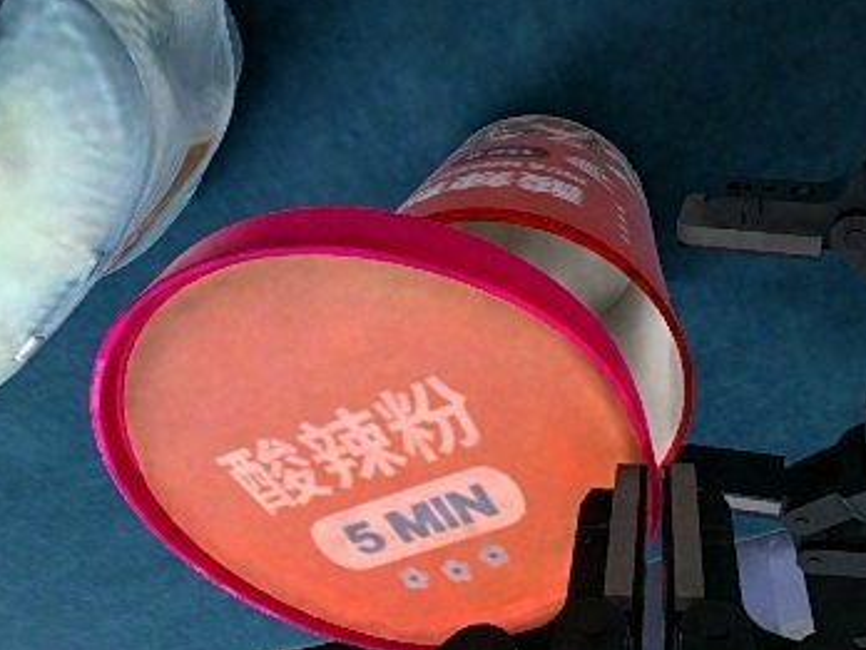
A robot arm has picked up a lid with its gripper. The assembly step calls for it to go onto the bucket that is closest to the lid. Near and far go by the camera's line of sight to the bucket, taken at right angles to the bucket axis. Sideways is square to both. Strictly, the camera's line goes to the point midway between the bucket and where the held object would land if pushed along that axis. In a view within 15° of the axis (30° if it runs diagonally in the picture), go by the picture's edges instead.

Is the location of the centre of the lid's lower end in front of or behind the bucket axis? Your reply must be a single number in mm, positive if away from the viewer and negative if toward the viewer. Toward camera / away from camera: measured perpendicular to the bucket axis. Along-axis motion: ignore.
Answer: -7.9
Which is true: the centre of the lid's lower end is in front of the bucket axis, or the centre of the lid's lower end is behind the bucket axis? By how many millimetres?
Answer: in front, 7.9 mm
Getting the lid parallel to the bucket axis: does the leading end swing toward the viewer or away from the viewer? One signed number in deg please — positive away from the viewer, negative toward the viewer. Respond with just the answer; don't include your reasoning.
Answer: -1
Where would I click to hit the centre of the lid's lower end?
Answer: [401, 455]
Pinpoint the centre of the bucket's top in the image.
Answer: [498, 400]
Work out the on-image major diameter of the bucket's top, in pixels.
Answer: 397 px
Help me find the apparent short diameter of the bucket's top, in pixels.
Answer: 314 px
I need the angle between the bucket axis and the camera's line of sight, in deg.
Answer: 39 degrees
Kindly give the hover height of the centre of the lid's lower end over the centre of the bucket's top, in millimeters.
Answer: 40.2 mm
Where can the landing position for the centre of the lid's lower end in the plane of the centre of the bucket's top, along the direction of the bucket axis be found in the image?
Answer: [437, 357]
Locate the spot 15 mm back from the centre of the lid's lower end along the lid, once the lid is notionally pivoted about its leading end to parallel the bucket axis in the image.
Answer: [384, 501]
